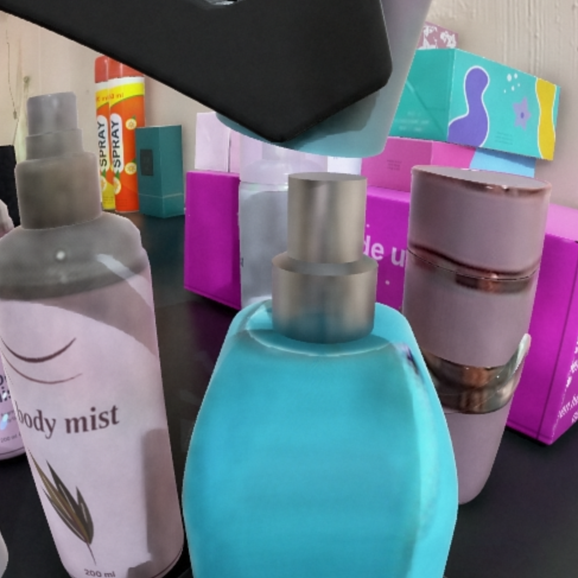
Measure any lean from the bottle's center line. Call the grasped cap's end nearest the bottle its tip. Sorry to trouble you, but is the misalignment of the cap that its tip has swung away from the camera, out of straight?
Yes
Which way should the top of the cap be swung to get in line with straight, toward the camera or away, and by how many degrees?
Away from the camera, 14°
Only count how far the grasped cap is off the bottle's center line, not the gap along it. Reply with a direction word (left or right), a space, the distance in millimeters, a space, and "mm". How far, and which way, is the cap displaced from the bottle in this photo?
left 3.4 mm
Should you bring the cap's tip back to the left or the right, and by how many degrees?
The right, 12°
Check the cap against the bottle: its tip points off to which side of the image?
Left
